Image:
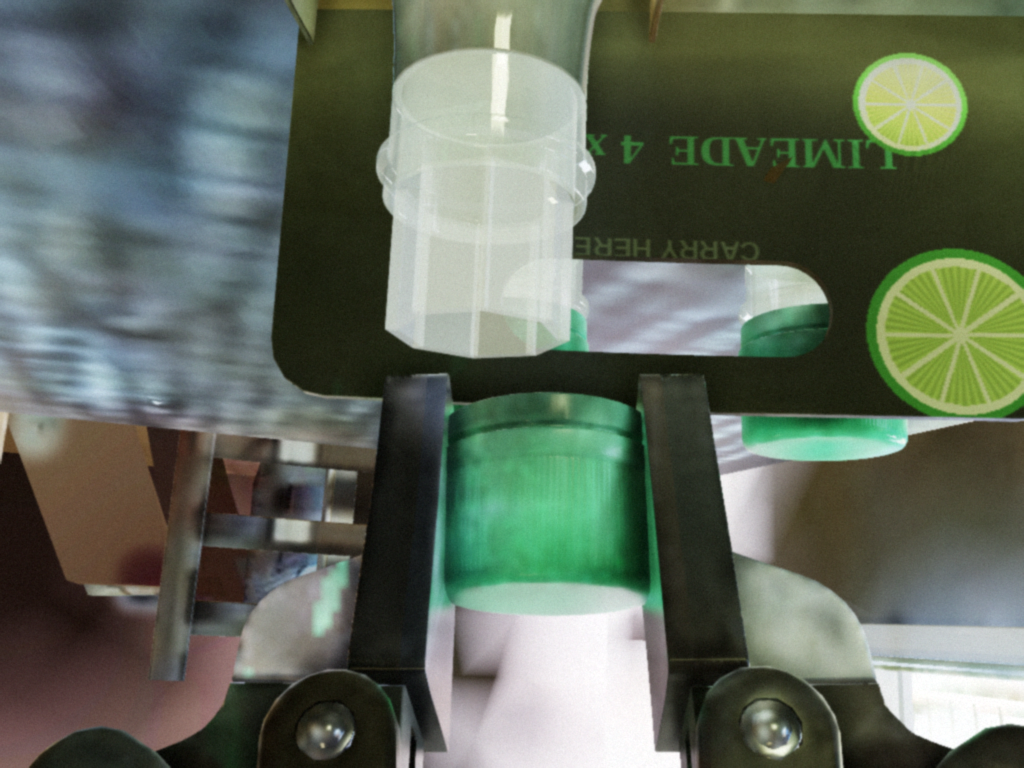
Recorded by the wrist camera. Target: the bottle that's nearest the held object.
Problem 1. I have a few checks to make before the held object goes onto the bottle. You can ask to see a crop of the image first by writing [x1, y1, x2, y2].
[290, 180, 740, 630]
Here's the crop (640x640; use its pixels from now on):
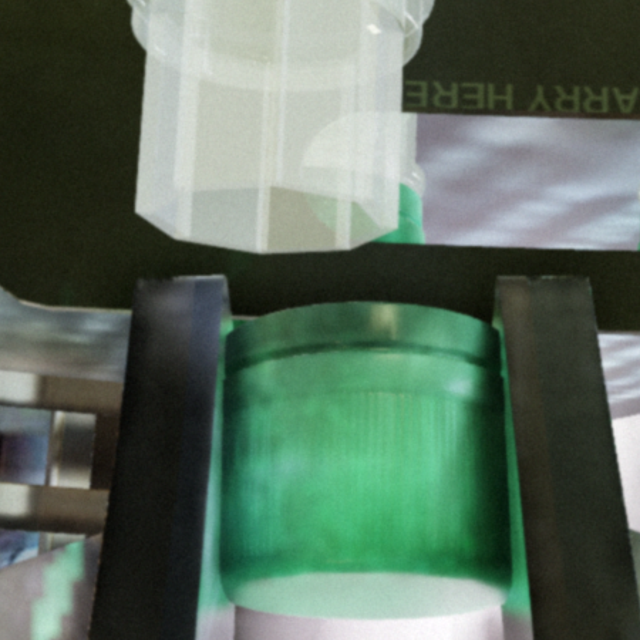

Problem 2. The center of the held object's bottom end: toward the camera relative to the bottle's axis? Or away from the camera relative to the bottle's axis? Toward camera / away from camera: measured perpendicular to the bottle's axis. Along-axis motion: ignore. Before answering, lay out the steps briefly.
Leading end at [365, 354], bottle at [268, 220]
Gap along the axis ≈ 8.7 mm
Pushed straight on, it lands at [368, 256]
Its miss has a component of 31.7 px away from the camera
Scale that way ≈ 3.21 px/mm
Offset = 31.7 / 3.21 = 9.9 mm
Answer: Away

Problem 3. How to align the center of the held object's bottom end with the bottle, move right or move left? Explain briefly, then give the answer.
Leading end at [365, 354], bottle at [268, 220]
Gap along the axis ≈ 8.7 mm
Pushed straight on, it lands at [368, 256]
Its miss has a component of 100.4 px right
Scale that way ≈ 11.93 px/mm
Offset = 100.4 / 11.93 = 8.4 mm
Answer: Left

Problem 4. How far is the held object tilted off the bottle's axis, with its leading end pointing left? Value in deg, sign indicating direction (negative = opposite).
1

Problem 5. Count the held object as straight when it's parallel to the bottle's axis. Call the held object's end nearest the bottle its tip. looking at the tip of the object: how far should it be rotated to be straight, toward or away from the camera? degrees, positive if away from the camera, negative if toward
-8°

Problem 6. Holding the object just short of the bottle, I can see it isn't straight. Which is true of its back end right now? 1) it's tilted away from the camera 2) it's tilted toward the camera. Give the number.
2
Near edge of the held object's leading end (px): [371, 300]
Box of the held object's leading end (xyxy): [217, 300, 513, 398]
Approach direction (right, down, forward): [0.04, -0.97, 0.23]
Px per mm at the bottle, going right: 12.4
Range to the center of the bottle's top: 11.1 cm
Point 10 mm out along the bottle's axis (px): [262, 342]
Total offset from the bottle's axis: 13.0 mm
